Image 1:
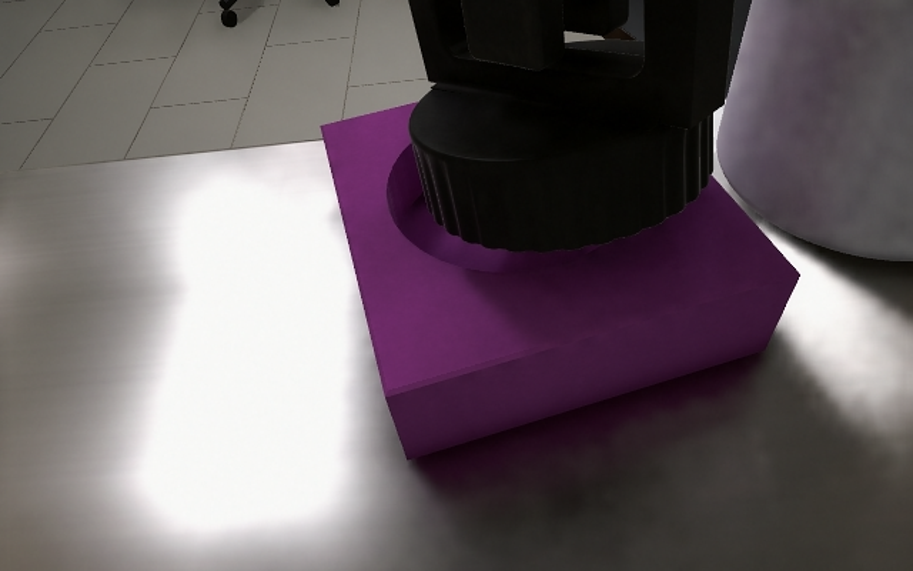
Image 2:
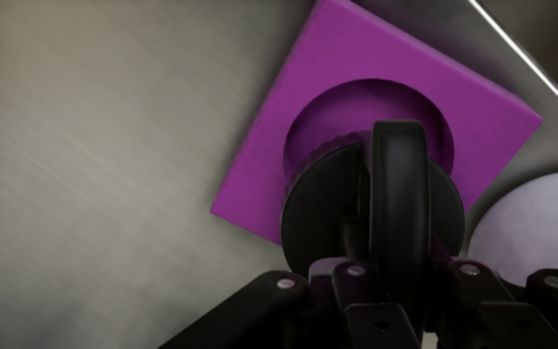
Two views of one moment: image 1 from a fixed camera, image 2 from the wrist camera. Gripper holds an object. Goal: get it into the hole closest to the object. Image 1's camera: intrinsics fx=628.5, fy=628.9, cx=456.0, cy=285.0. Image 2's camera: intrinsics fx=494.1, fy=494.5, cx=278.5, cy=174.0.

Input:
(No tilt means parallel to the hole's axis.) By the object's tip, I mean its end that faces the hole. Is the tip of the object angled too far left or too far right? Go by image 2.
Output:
Too far left

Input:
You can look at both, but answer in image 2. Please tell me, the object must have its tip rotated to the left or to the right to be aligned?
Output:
To the right.

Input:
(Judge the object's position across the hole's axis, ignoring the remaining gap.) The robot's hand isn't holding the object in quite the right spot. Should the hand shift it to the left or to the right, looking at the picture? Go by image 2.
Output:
It should shift it to the right.

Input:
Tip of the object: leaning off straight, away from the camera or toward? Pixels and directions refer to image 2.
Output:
Away

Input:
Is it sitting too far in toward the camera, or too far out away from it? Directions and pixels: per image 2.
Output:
Too far out away from it
